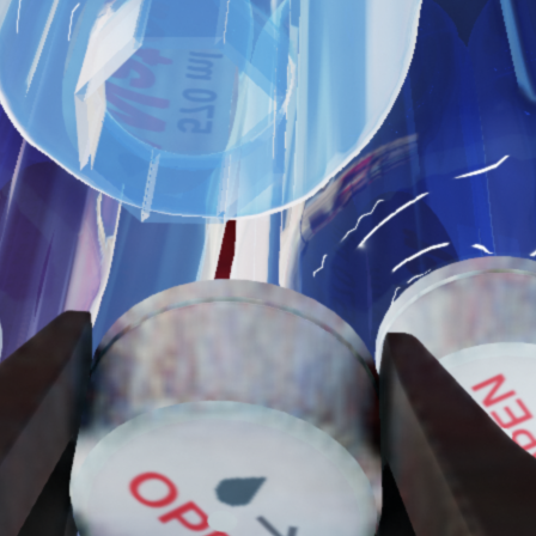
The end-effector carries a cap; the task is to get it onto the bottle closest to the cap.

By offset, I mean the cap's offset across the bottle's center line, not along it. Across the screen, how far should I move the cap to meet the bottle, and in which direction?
9.5 mm to the left

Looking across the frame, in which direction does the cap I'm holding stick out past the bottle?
To the right.

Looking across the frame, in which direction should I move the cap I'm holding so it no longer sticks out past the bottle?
To the left.

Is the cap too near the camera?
No

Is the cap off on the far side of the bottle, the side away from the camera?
Yes
